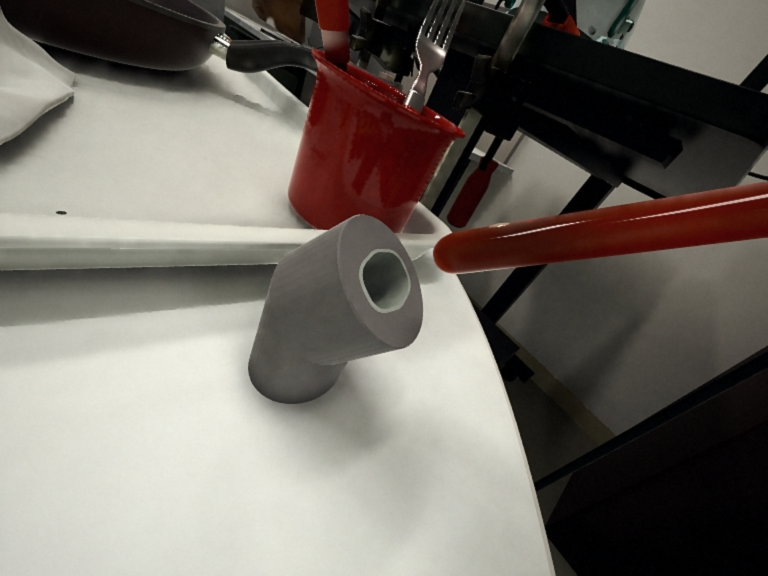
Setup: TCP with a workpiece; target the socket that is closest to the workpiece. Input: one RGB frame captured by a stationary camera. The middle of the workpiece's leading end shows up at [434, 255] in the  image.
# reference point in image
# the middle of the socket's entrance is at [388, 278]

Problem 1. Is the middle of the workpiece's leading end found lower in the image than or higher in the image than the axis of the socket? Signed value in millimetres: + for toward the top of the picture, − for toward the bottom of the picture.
1.3
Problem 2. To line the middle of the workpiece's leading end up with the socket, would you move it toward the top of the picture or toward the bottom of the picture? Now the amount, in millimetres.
Down, 1.3 mm
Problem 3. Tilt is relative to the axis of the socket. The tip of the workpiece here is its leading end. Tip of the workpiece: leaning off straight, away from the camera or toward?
Toward
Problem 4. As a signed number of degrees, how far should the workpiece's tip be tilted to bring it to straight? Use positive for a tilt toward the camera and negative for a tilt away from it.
-5°
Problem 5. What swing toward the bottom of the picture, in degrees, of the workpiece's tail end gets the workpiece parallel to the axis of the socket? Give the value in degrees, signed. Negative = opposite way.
-14
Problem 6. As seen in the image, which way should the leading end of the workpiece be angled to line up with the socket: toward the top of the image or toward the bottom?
bottom
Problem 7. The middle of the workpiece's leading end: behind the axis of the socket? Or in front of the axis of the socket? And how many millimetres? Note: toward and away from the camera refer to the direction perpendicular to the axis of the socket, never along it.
Behind, 2.0 mm
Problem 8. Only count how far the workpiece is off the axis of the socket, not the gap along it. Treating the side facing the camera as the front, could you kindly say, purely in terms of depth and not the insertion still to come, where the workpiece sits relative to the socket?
Behind it
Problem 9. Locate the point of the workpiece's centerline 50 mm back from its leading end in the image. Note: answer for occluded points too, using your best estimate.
[697, 218]
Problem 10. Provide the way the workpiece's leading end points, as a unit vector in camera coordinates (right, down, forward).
[-0.90, 0.09, 0.42]
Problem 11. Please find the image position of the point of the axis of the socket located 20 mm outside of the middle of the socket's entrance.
[455, 252]
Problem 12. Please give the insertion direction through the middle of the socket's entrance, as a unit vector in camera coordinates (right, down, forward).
[-0.80, 0.30, 0.52]
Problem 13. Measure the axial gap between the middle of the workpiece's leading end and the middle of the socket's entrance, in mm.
14.1 mm
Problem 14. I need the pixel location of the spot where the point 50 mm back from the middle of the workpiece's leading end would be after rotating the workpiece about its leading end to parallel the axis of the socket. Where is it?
[697, 149]
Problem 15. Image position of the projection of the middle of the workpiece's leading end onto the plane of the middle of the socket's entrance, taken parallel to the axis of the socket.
[389, 273]
